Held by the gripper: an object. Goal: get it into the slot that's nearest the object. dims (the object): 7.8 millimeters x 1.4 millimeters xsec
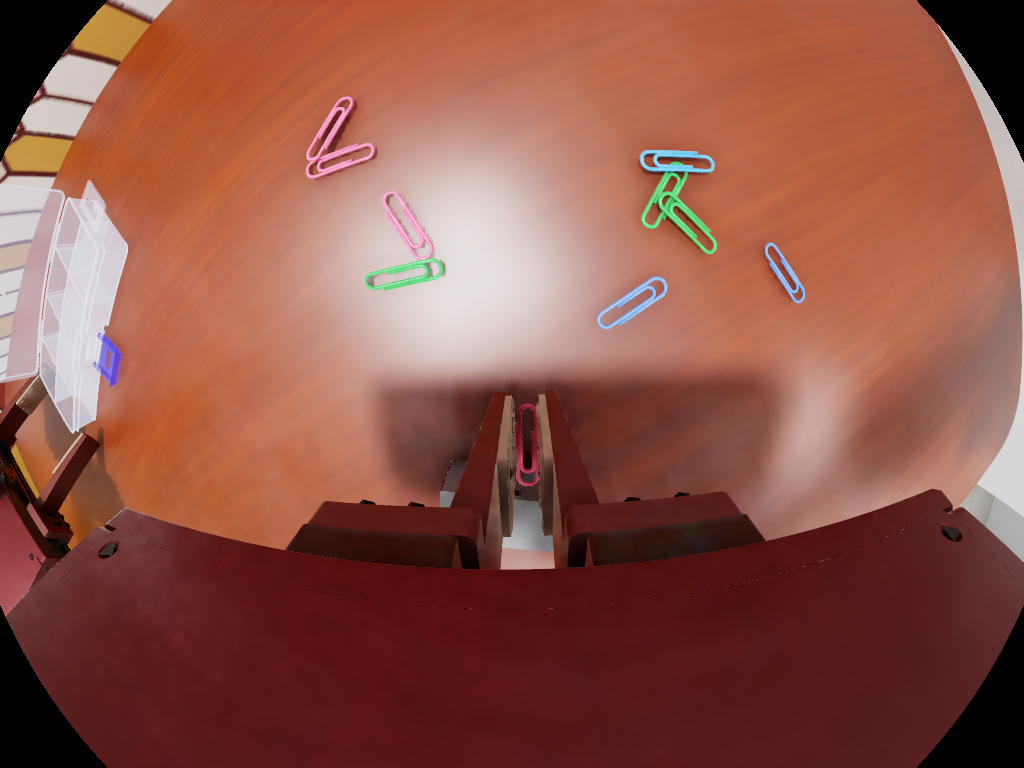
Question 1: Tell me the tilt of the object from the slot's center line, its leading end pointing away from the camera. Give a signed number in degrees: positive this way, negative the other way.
-5
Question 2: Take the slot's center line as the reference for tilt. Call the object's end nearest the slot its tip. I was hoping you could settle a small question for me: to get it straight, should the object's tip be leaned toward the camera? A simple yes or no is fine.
No
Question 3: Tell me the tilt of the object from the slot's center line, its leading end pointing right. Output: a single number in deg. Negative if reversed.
9
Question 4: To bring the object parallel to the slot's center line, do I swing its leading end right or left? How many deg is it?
9° left
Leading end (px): (528, 486)
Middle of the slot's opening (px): (506, 491)
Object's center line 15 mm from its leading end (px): (527, 444)
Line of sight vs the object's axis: 64°
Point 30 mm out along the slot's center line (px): (515, 408)
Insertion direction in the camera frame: [-0.10, 0.95, 0.28]
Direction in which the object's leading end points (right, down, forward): [0.04, 0.98, 0.19]
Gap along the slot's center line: 3.2 mm
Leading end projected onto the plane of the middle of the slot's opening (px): (527, 494)
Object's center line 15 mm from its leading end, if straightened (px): (534, 446)
